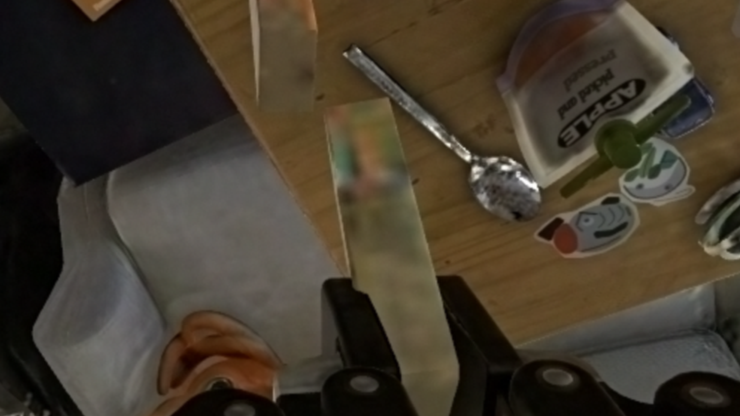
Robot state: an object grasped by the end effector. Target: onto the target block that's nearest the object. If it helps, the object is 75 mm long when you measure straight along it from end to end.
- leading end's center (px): x=360, y=143
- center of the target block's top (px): x=287, y=73
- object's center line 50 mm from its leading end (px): x=395, y=303
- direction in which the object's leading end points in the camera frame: [-0.02, -0.70, 0.71]
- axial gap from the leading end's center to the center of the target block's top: 32.6 mm
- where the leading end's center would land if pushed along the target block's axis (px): x=344, y=72
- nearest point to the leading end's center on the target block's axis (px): x=295, y=143
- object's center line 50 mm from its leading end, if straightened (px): x=392, y=292
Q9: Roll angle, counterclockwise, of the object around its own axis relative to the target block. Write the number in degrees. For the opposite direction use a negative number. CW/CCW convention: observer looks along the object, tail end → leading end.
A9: 10
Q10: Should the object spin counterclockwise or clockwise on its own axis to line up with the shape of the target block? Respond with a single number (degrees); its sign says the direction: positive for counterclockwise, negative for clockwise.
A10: -10
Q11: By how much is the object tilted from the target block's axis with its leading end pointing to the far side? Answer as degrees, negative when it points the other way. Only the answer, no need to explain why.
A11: -4
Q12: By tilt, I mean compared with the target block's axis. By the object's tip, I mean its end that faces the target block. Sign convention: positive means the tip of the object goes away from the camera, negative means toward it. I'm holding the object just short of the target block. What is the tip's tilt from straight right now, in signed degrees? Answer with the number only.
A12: -4
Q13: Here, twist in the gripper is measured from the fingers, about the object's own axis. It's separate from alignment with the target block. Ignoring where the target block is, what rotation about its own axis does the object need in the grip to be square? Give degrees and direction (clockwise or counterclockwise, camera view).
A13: 11° clockwise
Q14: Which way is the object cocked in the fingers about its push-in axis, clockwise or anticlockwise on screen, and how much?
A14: anticlockwise, 11°
